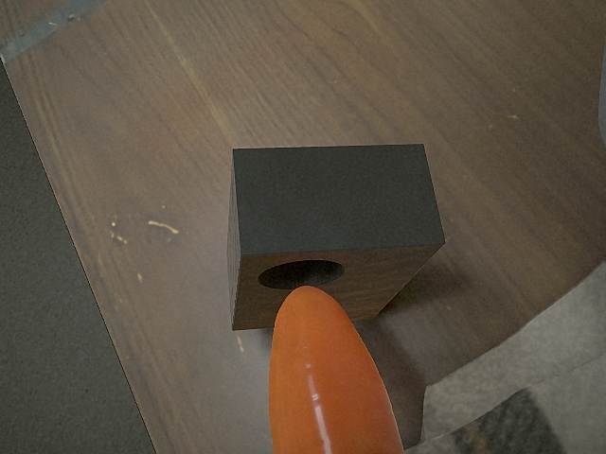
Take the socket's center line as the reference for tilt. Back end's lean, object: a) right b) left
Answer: a

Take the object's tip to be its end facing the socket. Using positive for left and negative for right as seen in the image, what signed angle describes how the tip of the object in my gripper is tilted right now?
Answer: 5.3°

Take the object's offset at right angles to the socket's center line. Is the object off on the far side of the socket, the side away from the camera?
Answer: No
